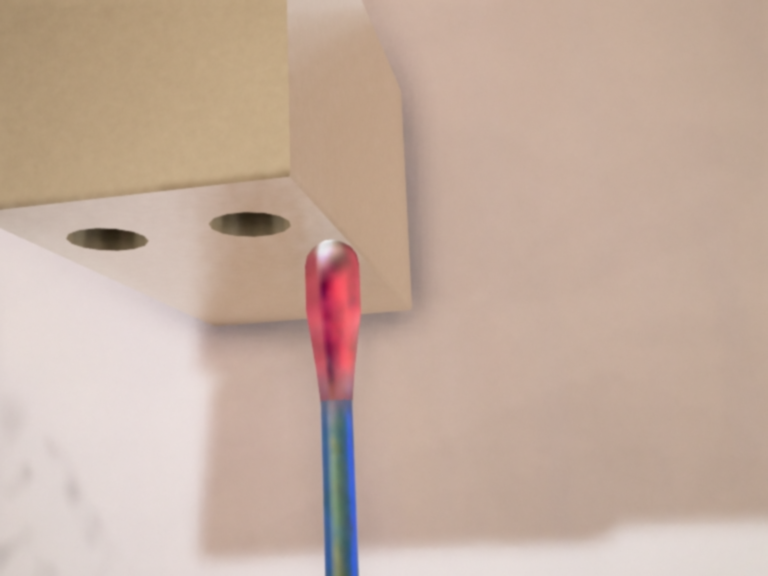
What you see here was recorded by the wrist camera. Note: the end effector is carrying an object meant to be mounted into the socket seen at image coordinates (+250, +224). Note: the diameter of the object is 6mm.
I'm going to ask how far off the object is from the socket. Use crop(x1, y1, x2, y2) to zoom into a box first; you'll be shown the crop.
crop(150, 100, 610, 560)
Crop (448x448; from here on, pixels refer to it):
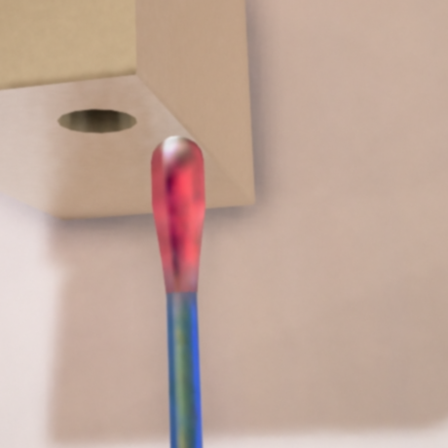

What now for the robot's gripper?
Move the object 9.3 mm left and 9.0 mm away from the camera. Then slide it straight in.
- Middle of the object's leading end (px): [176, 136]
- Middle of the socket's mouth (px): [97, 121]
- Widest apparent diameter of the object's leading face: 44 px
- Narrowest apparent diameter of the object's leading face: 12 px
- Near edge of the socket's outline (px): [95, 109]
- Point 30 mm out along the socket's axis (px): [99, 370]
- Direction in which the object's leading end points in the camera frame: [-0.04, -0.98, 0.22]
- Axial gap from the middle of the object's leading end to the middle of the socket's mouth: 4.7 mm
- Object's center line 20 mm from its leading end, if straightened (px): [182, 314]
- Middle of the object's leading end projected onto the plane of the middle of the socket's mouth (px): [175, 97]
